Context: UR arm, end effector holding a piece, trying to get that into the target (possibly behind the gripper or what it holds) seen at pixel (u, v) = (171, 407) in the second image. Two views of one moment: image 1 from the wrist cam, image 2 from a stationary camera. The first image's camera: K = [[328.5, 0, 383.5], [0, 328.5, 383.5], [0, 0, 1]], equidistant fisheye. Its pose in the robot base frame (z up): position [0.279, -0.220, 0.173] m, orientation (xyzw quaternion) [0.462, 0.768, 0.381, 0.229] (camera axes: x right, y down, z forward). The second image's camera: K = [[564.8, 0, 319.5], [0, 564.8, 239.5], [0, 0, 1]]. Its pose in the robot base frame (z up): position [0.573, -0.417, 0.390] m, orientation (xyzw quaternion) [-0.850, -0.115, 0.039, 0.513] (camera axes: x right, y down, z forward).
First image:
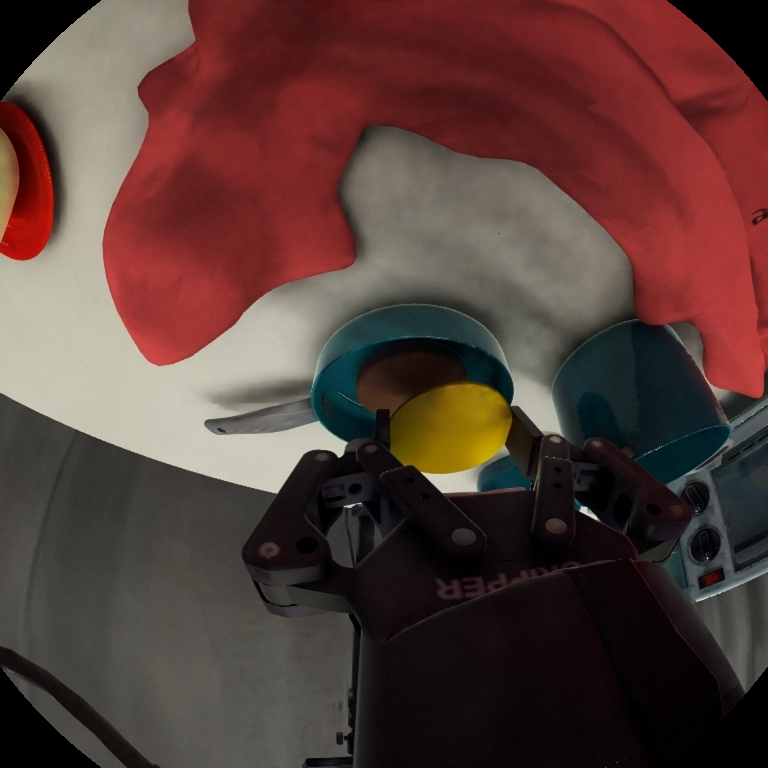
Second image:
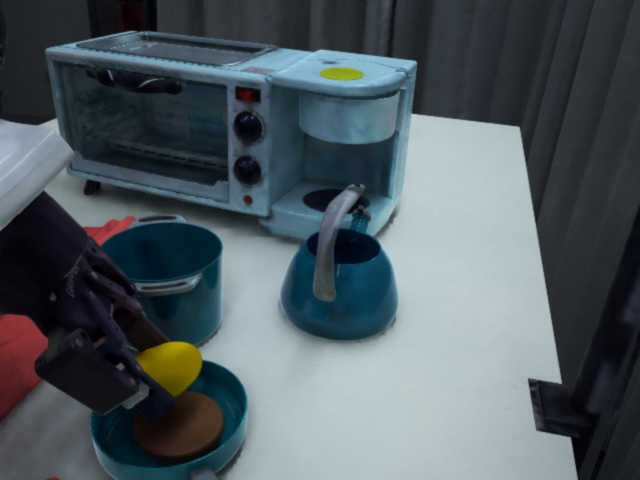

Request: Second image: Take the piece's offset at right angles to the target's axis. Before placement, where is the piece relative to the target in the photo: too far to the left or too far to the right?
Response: It's too far to the left.
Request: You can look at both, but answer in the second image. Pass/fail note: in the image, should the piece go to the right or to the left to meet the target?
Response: To the right
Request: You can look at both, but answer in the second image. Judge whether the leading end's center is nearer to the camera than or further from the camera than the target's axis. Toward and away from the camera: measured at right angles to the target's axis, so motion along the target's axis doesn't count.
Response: further
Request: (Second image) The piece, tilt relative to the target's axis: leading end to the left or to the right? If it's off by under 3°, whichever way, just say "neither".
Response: right
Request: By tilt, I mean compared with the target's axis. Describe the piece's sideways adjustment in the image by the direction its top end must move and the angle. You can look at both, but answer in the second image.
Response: Right, 15°
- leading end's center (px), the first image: [450, 431]
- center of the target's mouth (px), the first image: [412, 409]
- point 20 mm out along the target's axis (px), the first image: [414, 441]
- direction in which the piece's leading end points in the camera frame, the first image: [0.00, -0.61, 0.79]
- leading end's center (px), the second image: [159, 374]
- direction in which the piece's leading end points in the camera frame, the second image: [0.20, 0.83, 0.52]
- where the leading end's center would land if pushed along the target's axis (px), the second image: [161, 392]
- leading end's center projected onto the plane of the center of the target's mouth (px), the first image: [446, 402]
